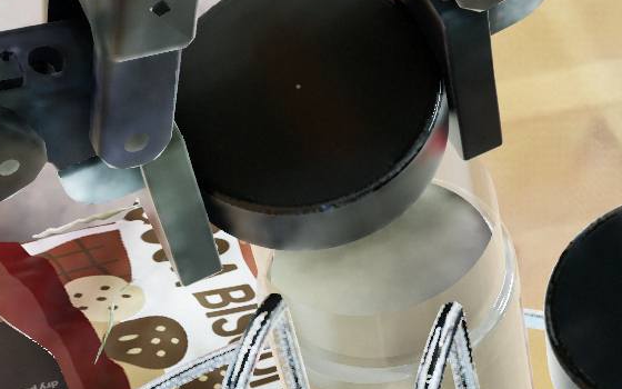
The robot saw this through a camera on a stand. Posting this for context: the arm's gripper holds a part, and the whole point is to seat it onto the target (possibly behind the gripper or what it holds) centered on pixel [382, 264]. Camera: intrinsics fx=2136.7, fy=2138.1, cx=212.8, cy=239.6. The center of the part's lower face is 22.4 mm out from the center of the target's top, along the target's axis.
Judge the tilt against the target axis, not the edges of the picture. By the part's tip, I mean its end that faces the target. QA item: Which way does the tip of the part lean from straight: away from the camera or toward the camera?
The tip leans 10° away from the camera.
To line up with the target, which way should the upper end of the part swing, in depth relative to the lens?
Away from the lens
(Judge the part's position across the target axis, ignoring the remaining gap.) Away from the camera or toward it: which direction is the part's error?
Away from the camera.
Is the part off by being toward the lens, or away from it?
Away from the lens, 12.3 mm.
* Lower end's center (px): (308, 129)
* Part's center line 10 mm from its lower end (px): (300, 95)
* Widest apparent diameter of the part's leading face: 281 px
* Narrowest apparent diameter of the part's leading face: 234 px
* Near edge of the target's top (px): (403, 354)
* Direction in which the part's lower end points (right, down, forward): [0.17, 0.49, 0.86]
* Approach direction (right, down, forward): [0.19, 0.63, 0.76]
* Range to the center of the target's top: 35.2 cm
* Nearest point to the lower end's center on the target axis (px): (363, 176)
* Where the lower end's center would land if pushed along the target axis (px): (329, 218)
